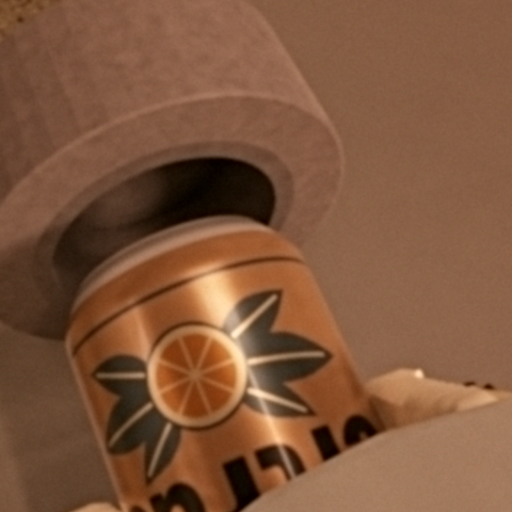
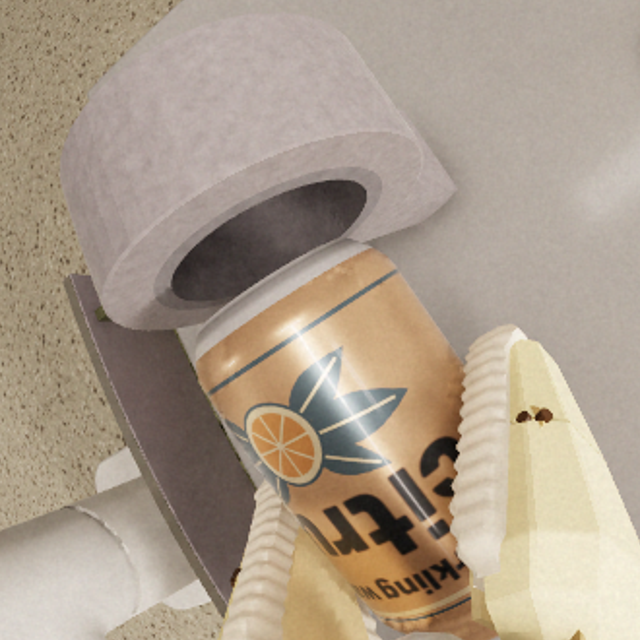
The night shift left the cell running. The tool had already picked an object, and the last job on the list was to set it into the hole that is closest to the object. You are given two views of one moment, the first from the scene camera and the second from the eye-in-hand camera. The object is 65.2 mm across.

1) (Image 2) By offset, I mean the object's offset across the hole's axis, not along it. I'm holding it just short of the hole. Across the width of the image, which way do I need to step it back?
To the right.
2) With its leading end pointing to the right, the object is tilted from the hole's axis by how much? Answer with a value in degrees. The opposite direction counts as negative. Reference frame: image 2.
-5
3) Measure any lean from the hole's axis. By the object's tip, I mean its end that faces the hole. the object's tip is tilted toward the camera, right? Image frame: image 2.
yes
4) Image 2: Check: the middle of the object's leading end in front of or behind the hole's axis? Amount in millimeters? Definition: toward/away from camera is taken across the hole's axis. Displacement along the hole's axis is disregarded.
in front, 4.5 mm
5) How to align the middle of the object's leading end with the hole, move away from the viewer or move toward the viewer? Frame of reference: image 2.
away
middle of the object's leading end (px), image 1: (168, 267)
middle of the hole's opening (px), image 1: (166, 239)
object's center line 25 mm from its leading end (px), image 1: (204, 353)
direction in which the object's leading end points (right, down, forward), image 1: [-0.35, -0.87, 0.34]
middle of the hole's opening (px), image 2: (272, 246)
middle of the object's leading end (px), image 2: (272, 287)
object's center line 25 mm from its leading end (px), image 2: (321, 360)
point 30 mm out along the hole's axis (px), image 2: (319, 332)
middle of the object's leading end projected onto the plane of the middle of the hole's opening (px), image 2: (253, 250)
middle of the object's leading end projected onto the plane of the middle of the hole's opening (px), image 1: (153, 231)
